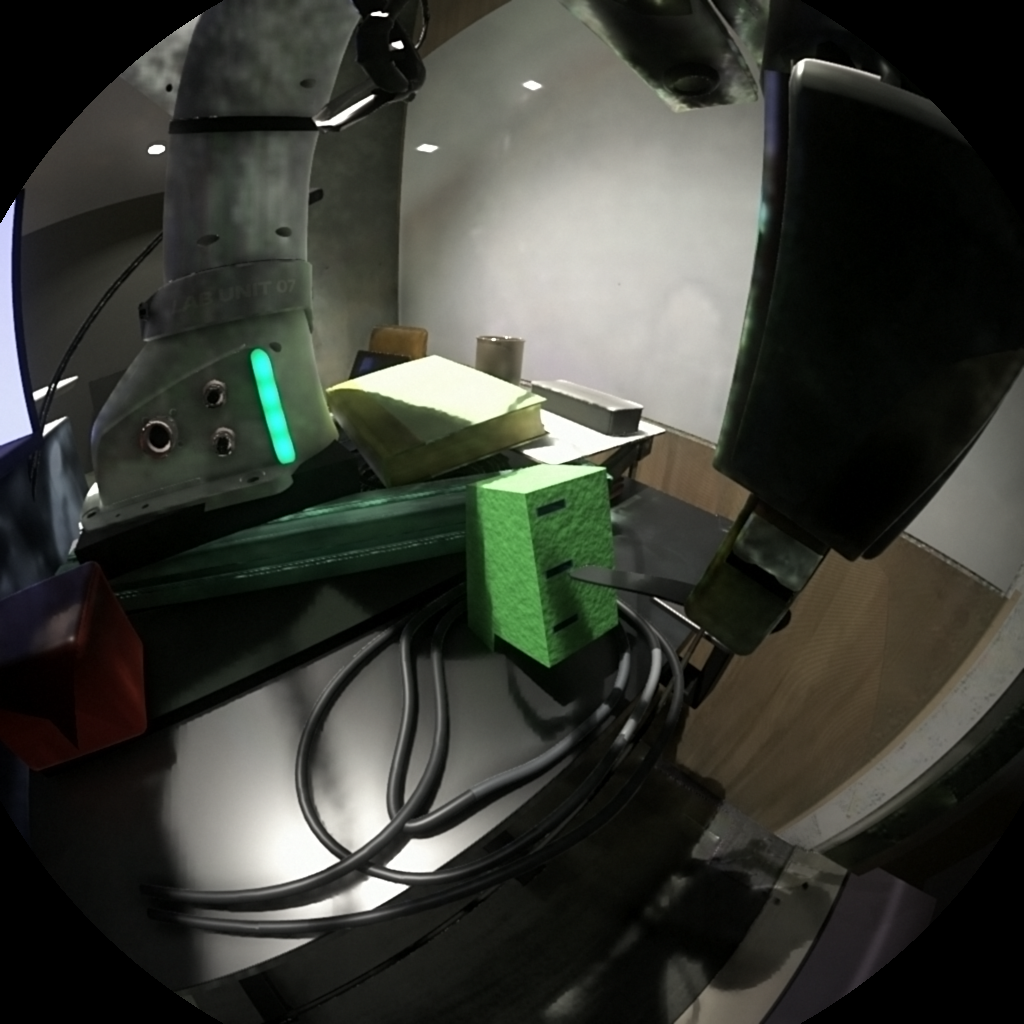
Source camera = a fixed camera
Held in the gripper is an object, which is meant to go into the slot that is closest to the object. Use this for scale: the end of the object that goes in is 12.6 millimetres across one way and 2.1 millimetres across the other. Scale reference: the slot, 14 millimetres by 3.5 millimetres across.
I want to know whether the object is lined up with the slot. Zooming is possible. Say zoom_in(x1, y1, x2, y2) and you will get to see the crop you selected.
zoom_in(470, 460, 680, 670)
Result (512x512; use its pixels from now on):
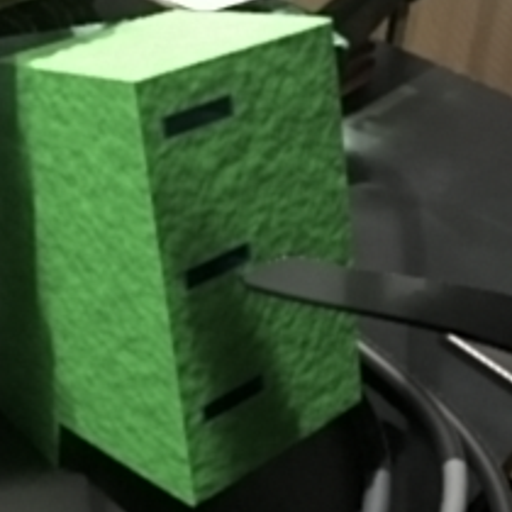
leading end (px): (262, 268)
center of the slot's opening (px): (218, 265)
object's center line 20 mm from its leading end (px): (356, 294)
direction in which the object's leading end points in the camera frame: [-0.56, -0.08, 0.83]
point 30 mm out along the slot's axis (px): (351, 310)
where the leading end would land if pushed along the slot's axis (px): (206, 250)
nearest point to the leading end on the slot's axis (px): (274, 284)
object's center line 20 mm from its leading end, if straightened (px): (358, 299)

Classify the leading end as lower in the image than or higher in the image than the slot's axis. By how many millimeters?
2 mm higher

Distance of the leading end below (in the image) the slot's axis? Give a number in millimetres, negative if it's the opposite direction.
-2

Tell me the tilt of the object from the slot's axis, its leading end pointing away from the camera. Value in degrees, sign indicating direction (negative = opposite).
2

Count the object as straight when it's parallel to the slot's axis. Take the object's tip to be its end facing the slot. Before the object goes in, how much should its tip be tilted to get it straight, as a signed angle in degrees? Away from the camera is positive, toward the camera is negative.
-2°

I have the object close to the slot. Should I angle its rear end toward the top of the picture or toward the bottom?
Bottom

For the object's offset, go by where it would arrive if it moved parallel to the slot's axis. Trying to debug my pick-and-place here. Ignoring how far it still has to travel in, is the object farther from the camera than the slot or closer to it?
Closer

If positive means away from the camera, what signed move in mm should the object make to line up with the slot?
+4 mm
